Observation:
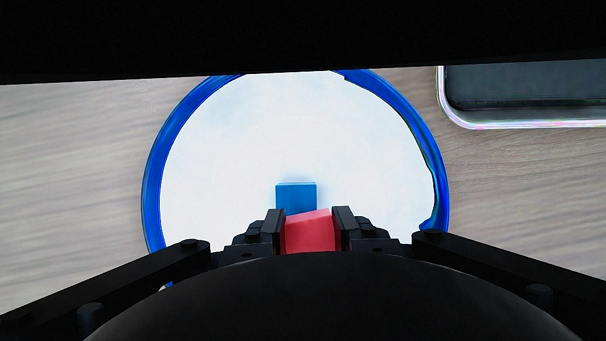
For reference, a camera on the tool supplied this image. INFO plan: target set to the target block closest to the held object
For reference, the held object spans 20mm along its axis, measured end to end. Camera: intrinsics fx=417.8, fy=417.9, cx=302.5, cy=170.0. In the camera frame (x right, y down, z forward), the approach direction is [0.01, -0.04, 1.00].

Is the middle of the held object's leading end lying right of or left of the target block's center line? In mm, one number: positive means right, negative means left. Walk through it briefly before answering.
Leading end at (310, 234), target block at (296, 205)
Gap along the axis ≈ 21.0 mm
Pushed straight on, it lands at (310, 225)
Its miss has a component of 14.3 px right
Scale that way ≈ 2.04 px/mm
Offset = 14.3 / 2.04 = 7.0 mm
Answer: 7.0

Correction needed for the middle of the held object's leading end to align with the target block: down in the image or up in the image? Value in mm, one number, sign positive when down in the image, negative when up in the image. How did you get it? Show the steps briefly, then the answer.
Leading end at (310, 234), target block at (296, 205)
Gap along the axis ≈ 21.0 mm
Pushed straight on, it lands at (310, 225)
Its miss has a component of 20.4 px down in the image
Scale that way ≈ 2.03 px/mm
Offset = 20.4 / 2.03 = 10.0 mm
Answer: -10.0

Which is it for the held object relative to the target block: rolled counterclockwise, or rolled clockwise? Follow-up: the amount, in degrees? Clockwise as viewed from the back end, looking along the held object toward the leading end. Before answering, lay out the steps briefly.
Across its leading end, its midline runs from (288, 238) to (333, 229)
Matched to the target block, that would run from (287, 234) to (333, 233)
So it's rolled about 10° counterclockwise
Answer: Counterclockwise, 10 degrees

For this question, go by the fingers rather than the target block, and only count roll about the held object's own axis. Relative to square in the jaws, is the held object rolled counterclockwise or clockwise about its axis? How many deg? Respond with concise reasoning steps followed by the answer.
Across its leading end, its midline runs from (288, 238) to (333, 229)
Square in the fingers, that would run from (287, 234) to (333, 233)
So it's rolled about 9° counterclockwise
Answer: Counterclockwise, 9 degrees

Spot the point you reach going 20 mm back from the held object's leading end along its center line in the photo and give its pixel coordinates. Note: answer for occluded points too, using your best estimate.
(311, 244)

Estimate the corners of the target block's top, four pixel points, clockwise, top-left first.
(274, 185), (316, 184), (317, 225), (276, 226)

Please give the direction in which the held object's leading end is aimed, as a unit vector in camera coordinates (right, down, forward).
[0.01, -0.06, 1.00]

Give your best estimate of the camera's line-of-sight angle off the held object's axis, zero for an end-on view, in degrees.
12 degrees

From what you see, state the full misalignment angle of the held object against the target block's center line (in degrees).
1 degree
